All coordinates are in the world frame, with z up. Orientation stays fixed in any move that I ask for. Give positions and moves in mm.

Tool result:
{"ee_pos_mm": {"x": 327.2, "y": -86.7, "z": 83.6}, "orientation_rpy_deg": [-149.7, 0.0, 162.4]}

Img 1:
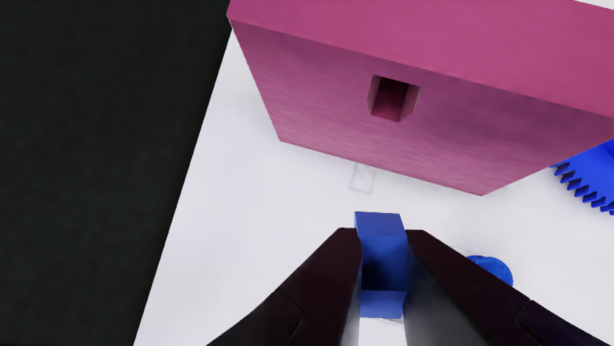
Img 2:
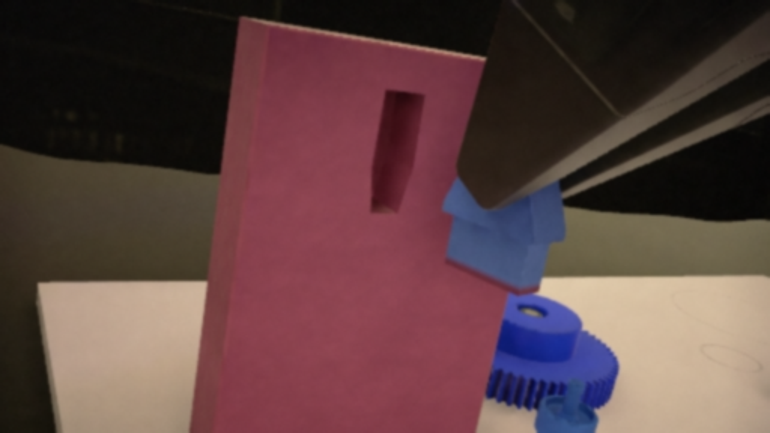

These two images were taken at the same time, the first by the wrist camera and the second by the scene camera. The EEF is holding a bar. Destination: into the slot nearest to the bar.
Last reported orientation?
[-149.7, 0.0, 162.4]
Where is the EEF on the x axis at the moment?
327.2
